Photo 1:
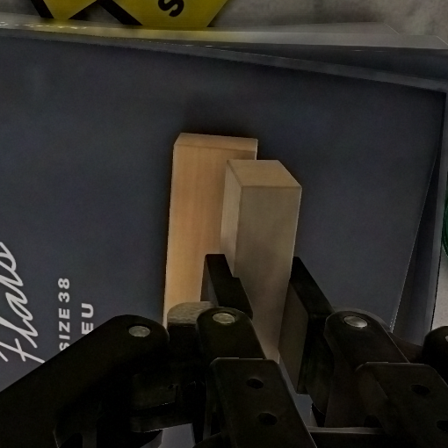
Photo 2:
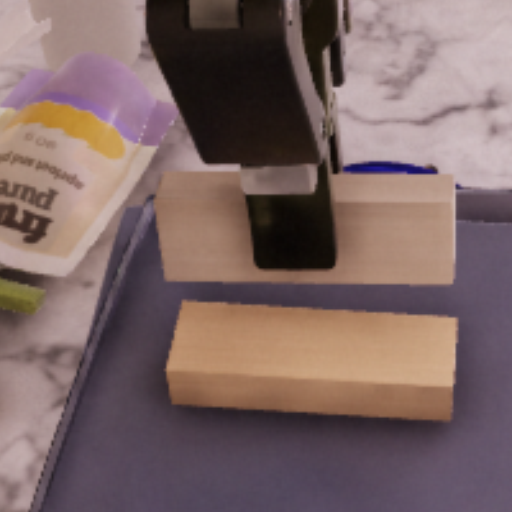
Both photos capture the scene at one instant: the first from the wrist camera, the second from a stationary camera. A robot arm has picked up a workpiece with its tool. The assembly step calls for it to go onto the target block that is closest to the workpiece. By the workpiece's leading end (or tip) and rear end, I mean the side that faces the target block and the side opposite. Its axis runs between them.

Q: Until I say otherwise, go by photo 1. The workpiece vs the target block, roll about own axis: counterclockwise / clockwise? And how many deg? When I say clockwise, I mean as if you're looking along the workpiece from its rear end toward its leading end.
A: 1° counterclockwise
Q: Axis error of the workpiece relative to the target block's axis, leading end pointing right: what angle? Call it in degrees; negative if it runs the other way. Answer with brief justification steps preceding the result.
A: Leading end at (240, 281)
20 mm back along its center line: (253, 314)
If it were straight, that would be at (237, 315)
The difference has a component of 14.8 px right
At about 3.77 px/mm, that's 14.8 / 3.77 = 3.9 mm
Its rear end leans asin(3.9 / 20) = 11° that way, so its leading end points left
So: -11
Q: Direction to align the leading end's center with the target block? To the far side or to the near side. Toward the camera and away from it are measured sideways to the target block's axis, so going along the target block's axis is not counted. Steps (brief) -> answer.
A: Photo 1: leading end at (240, 281), target block at (204, 258)
Photo 2: leading end at (311, 268), target block at (314, 342)
Let g be the gap along the axis, d the offset away from photo 1's camera, and s the offset to the right in photo 1
s ≈ 12.3 mm
In photo 1 it looks 4.4 mm out along the axis: 0.45 g + 0.89 d - 0.06 s = 4.4
In photo 2 it looks 19.7 mm out along the axis: 0.66 g - 0.15 d + 0.73 s = 19.7
Solving: g = 15.7 mm, d = -2.2 mm
So: far side
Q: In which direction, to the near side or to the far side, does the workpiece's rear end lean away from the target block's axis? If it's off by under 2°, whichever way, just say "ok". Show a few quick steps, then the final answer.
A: Leading end at (240, 281)
20 mm back along its center line: (253, 314)
If it were straight, that would be at (237, 315)
The difference has a component of 3.7 px to the near side
At about 3.16 px/mm, that's 3.7 / 3.16 = 1.2 mm
Its rear end leans asin(1.2 / 20) = 3° that way, so its leading end points to the far side
So: near side
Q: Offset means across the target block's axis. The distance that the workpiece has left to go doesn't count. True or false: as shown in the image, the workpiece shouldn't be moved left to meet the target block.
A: False
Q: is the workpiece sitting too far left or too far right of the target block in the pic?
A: too far right
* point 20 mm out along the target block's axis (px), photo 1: (198, 287)
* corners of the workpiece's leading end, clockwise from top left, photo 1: (226, 158), (279, 159), (253, 385), (208, 384)
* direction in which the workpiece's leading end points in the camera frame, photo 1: [0.02, -0.38, 0.92]
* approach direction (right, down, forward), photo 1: [0.22, -0.41, 0.88]
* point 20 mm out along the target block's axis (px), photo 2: (311, 291)
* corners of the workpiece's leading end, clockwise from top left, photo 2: (175, 251), (454, 254), (453, 286), (164, 282)
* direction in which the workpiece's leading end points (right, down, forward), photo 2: [0.00, 0.80, 0.60]
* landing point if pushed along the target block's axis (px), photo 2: (313, 308)
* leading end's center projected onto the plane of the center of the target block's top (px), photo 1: (243, 258)
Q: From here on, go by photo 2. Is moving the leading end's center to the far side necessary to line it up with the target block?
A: no
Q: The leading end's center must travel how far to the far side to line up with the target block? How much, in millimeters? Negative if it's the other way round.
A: -12.5
